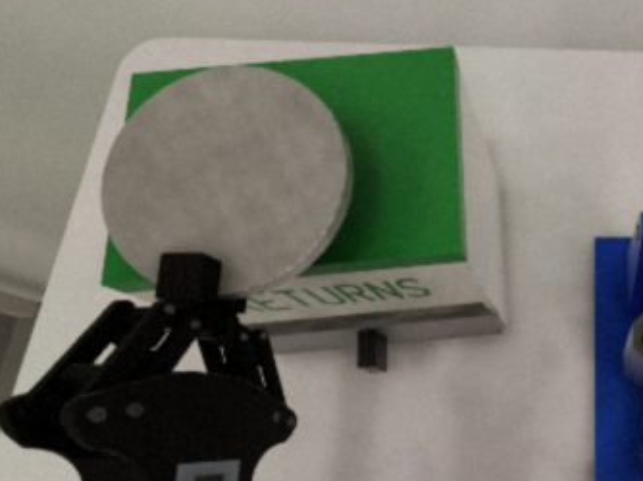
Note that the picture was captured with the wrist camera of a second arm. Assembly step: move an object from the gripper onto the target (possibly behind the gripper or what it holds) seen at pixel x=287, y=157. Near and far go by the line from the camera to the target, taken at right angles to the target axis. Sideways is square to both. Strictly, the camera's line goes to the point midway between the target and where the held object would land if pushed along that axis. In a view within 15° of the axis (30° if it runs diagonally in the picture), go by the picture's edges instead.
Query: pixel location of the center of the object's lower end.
[235, 184]
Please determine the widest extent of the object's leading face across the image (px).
246 px
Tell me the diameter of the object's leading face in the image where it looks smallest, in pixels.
213 px
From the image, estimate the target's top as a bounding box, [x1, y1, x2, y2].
[98, 45, 462, 285]
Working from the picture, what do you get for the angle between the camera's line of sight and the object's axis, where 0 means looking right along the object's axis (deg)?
49 degrees
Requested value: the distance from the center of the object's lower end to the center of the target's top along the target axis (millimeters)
24.4 mm
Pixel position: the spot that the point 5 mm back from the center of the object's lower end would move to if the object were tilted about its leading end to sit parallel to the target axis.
[225, 176]
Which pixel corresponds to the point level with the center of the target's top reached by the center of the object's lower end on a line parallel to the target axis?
[276, 217]
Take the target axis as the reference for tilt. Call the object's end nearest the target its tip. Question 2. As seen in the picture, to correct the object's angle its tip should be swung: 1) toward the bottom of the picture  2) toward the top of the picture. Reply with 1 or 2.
1
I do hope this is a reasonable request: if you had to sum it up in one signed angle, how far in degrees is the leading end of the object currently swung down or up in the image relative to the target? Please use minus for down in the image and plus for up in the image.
+4°
